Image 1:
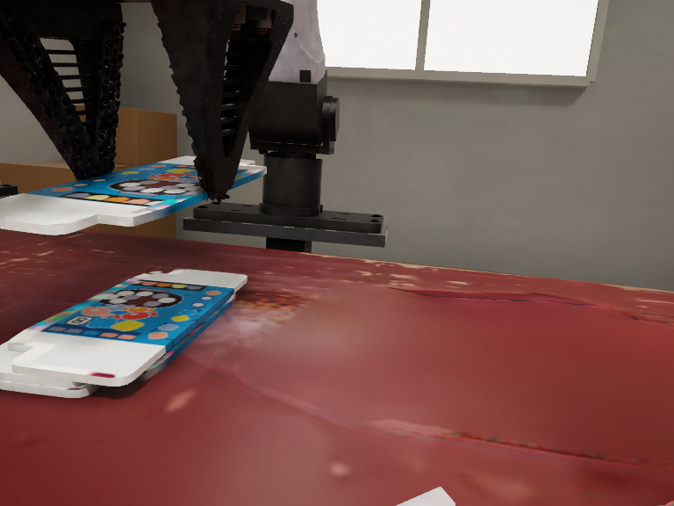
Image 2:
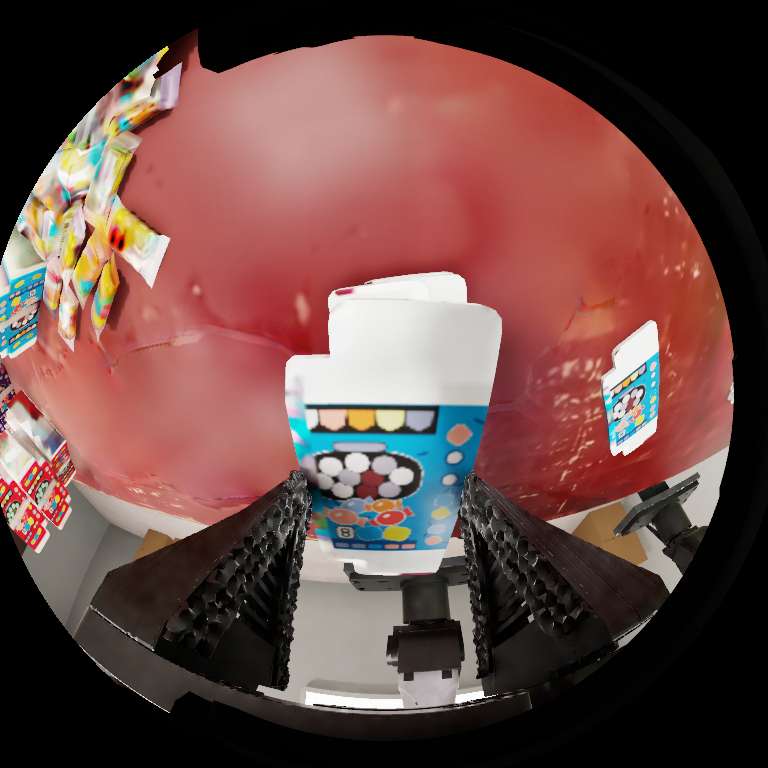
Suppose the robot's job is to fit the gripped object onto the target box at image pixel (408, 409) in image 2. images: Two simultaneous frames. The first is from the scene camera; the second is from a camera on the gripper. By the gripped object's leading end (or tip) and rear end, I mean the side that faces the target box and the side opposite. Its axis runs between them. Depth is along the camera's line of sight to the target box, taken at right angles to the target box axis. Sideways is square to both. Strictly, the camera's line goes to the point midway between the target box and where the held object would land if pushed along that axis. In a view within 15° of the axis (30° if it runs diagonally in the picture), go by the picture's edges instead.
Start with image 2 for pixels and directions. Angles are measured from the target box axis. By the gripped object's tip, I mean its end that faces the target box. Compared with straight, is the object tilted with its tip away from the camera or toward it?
It's tilted with its tip away from the camera.

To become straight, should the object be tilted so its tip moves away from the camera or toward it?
It should be tilted so its tip moves toward the camera.

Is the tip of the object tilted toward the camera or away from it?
away

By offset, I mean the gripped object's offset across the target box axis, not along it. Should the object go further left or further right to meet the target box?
right

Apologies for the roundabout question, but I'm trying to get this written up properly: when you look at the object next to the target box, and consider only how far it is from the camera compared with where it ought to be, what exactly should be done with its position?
Move it farther from the camera

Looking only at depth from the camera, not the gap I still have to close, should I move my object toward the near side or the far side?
Toward the far side.

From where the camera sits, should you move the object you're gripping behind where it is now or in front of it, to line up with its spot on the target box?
Behind

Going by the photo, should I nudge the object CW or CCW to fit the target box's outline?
Nudge it 9° CCW.

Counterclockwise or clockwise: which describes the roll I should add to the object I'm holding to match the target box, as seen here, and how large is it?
Counterclockwise, 9°.
